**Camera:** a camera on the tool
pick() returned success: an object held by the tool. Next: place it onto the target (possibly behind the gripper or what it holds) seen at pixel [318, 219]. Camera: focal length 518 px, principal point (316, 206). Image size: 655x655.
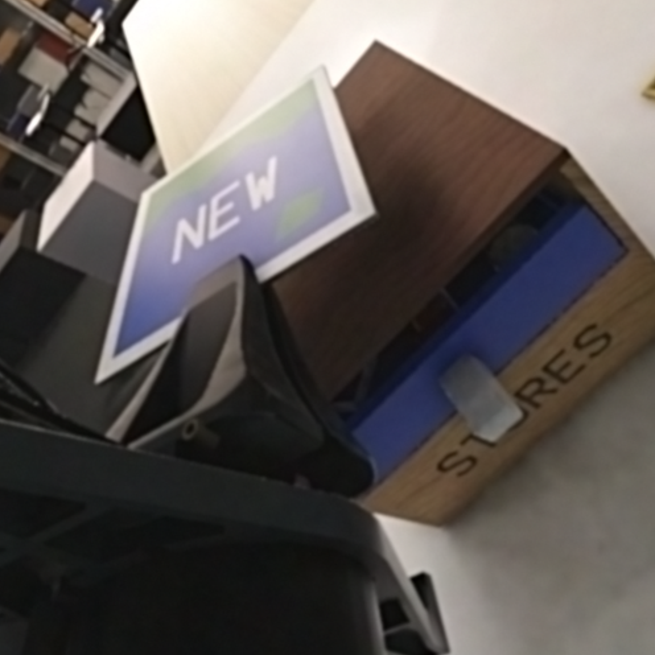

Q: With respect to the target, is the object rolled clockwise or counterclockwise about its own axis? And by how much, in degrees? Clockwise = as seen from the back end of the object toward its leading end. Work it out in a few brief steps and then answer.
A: Across its leading end, its midline runs from (129, 272) to (346, 125)
Matched to the target, that would run from (126, 291) to (339, 113)
So it's rolled about 12° clockwise
So: 12° clockwise

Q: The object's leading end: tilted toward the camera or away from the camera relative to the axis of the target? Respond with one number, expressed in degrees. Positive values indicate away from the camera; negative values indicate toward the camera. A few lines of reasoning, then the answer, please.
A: Leading end at (230, 204)
10 mm back along its center line: (213, 189)
If it were straight, that would be at (210, 192)
The difference has a component of 0.2 px toward the camera
At about 1.0 px/mm, that's 0.2 / 1.0 = 0.2 mm
Its back end leans asin(0.2 / 10) = 1° that way, so its leading end points away from the camera
So: 1

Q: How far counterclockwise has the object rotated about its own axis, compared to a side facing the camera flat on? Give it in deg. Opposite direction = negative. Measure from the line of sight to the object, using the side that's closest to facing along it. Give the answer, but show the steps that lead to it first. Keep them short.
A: Across its leading end, its midline runs from (129, 272) to (346, 125)
Square to the camera, that would run from (128, 310) to (325, 105)
So it's rolled about 26° clockwise
So: -26

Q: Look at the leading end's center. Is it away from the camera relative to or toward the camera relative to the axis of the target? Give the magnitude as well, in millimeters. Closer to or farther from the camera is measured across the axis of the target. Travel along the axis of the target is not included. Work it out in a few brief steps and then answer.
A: Leading end at (230, 204), target at (318, 219)
Gap along the axis ≈ 44.7 mm
Pushed straight on, it lands at (306, 250)
Its miss has a component of 6.6 px toward the camera
Scale that way ≈ 1.24 px/mm
Offset = 6.6 / 1.24 = 5.3 mm
So: 5.3 mm toward

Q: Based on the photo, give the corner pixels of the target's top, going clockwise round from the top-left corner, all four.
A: (376, 36), (569, 146), (235, 483), (190, 256)

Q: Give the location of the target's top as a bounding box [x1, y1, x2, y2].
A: [190, 36, 569, 483]

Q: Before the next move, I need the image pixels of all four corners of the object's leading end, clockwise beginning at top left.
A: (147, 196), (326, 68), (379, 218), (101, 387)

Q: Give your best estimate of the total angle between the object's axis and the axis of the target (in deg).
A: 11
